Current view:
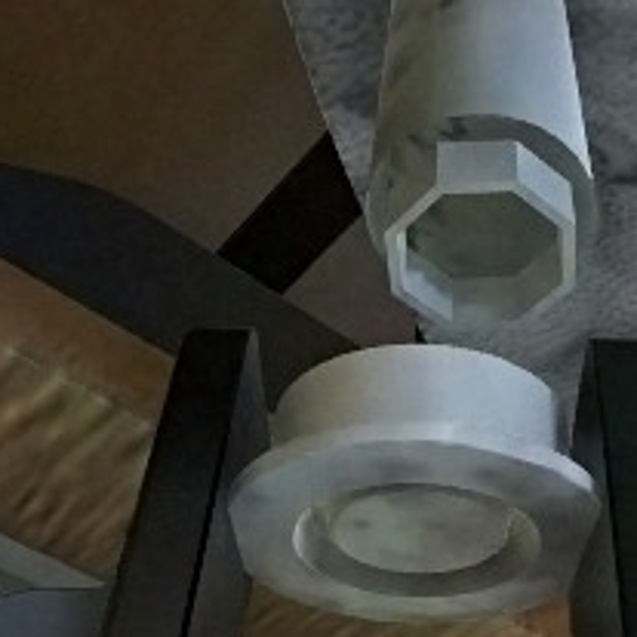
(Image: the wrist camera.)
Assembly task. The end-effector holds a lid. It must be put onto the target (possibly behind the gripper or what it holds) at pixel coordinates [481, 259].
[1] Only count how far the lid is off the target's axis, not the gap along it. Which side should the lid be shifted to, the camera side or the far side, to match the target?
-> The camera side, 1.1 mm.
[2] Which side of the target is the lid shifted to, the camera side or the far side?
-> The far side, 1.1 mm.
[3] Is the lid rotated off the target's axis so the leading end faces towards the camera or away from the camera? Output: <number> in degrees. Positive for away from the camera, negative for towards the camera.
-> -11
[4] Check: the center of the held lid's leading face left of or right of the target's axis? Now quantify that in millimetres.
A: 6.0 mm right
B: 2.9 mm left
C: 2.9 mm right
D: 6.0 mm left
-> D
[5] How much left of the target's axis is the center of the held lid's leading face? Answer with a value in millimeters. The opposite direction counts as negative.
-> 6.0
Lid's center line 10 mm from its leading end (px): (418, 523)
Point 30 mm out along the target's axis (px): (484, 456)
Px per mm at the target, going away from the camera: 6.9
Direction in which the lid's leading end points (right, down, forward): [0.01, -0.76, 0.65]
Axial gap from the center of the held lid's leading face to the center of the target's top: 25.6 mm
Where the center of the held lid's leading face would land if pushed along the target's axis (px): (429, 266)
